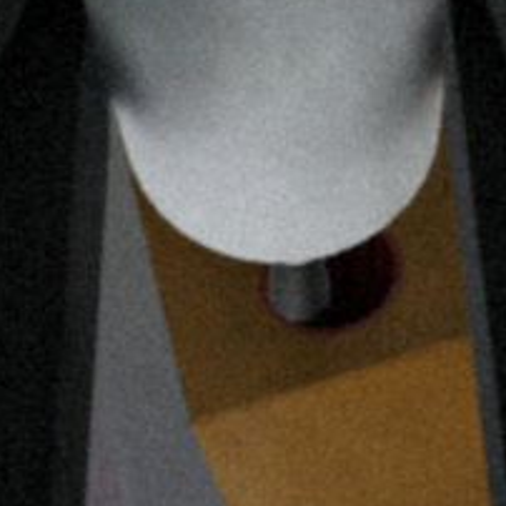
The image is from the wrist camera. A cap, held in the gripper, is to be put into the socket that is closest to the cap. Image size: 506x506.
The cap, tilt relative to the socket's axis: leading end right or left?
Left

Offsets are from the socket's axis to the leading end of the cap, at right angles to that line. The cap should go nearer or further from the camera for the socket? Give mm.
Further, 5.0 mm.

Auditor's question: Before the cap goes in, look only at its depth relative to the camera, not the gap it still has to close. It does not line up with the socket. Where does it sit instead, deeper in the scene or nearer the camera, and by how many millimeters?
Nearer the camera, 5.0 mm

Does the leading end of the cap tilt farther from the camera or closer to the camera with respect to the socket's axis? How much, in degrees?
Farther, 16°

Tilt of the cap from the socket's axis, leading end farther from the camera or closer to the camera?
Farther

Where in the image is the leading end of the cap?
[300, 293]

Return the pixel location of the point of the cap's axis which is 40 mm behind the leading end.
[274, 44]

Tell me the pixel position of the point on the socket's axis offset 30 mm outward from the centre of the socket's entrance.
[255, 16]

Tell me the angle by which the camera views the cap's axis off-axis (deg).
20°

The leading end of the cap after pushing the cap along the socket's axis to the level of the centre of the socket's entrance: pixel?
[313, 334]
